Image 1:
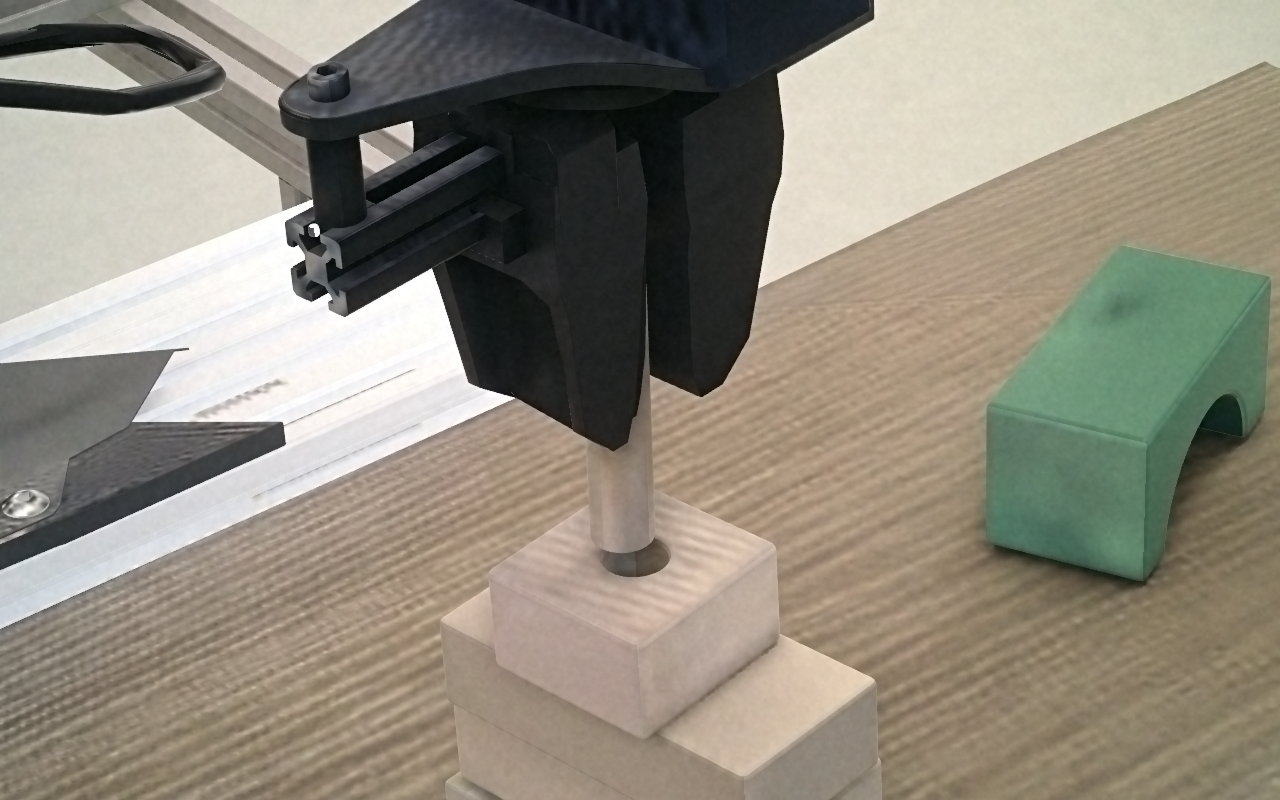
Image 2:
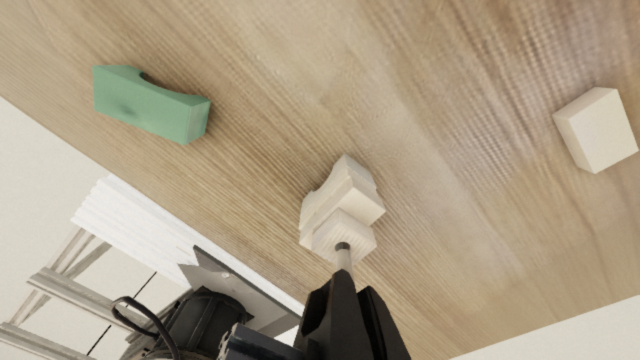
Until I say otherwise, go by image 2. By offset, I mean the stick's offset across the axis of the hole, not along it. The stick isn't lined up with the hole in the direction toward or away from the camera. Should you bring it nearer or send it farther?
Nearer
